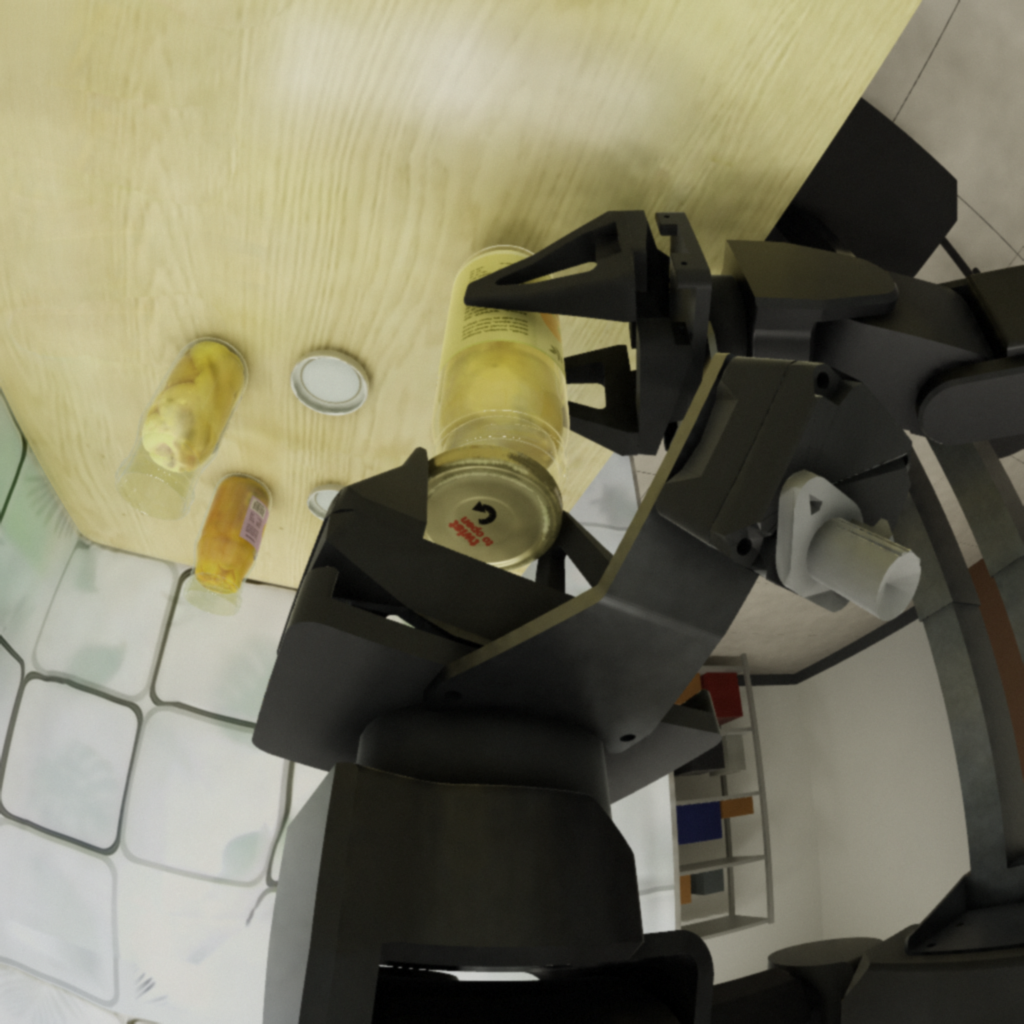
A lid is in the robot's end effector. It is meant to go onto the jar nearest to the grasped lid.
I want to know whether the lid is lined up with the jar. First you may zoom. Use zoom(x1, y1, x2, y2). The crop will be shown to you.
zoom(320, 340, 640, 660)
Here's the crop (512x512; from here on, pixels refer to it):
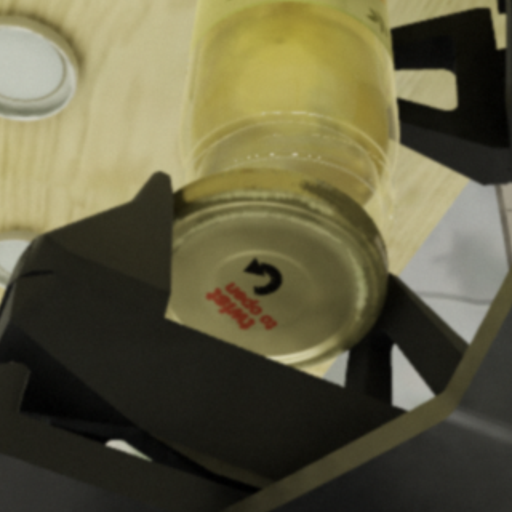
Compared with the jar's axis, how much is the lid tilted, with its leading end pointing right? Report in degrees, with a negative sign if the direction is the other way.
1
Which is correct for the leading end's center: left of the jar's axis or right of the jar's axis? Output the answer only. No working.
Left
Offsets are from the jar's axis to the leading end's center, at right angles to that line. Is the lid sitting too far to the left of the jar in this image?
Yes
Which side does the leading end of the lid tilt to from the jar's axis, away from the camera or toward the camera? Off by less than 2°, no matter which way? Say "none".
Away
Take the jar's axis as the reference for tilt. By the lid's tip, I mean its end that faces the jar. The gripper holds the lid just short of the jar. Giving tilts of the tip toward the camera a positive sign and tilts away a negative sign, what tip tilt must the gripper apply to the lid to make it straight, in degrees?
+13°
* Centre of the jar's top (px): (286, 226)
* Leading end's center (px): (262, 268)
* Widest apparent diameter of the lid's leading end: 249 px
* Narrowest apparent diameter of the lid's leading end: 186 px
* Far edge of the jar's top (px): (283, 286)
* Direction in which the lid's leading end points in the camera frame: [0.01, -0.68, 0.74]
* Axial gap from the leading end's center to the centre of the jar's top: 12.1 mm
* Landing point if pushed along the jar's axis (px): (264, 225)
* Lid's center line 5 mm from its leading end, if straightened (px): (261, 286)
